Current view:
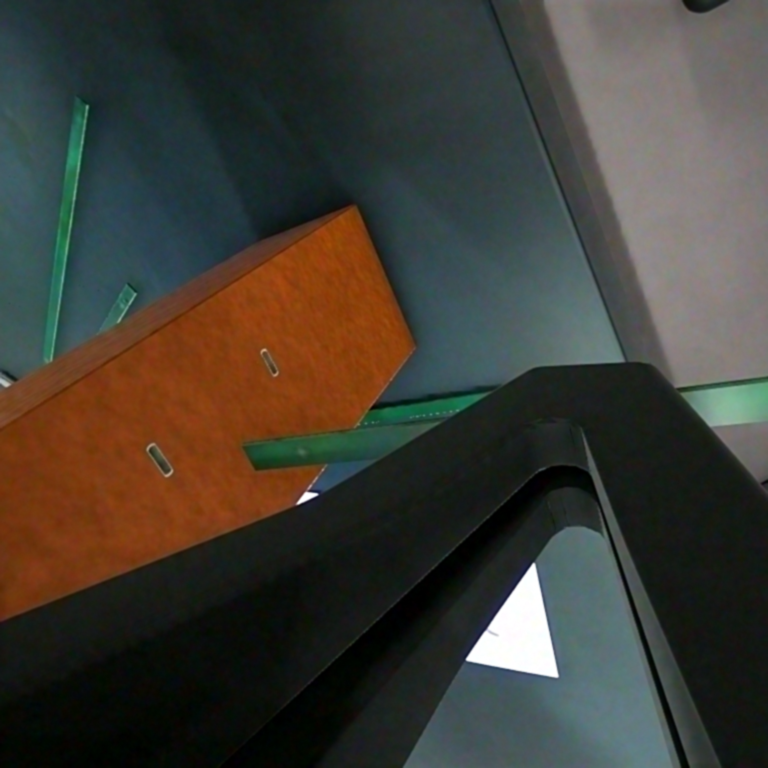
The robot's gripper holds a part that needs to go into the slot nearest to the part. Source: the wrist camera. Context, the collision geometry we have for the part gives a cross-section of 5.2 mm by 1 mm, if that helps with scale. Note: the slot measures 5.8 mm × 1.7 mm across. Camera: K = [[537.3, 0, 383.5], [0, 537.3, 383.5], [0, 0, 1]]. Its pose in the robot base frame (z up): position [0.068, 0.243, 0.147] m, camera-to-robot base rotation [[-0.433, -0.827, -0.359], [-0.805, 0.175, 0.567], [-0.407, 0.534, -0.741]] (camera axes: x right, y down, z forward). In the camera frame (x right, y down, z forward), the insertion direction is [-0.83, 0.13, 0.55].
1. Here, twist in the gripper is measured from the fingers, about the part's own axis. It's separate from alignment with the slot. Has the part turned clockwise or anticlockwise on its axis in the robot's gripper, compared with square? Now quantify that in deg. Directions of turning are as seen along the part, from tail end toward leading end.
0.6 deg clockwise

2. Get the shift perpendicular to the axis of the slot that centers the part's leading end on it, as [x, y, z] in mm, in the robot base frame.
[0.5, 0.0, -0.5]

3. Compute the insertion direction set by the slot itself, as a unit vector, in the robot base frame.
[0.05, 1.00, 0.00]

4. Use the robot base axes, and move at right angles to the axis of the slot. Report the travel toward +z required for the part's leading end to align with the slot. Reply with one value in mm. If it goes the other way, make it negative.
-0.5

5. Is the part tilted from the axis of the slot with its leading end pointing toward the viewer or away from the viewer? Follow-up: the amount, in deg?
9.4 deg toward

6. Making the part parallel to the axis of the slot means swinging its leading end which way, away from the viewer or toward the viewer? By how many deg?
9.4 deg away

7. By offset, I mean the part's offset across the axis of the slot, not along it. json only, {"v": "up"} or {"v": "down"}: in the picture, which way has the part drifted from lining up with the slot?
{"v": "down"}

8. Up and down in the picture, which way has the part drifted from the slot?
Down

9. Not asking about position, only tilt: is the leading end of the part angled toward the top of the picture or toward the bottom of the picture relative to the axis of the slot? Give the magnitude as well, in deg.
1.4 deg down

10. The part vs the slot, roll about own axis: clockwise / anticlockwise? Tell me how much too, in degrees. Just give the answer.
1.0 deg anticlockwise

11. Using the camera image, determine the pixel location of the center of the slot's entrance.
(160, 460)

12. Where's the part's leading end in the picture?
(250, 456)

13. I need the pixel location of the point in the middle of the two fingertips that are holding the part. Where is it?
(595, 393)

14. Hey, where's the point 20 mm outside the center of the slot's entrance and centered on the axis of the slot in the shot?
(238, 453)

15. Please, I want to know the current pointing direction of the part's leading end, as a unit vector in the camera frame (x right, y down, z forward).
[-0.90, 0.14, 0.40]

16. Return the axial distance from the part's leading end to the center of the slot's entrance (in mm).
22.6

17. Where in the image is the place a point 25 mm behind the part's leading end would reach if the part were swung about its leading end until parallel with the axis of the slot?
(389, 445)

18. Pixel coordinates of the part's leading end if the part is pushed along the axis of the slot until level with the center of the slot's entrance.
(159, 464)

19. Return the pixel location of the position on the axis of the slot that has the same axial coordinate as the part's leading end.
(250, 452)
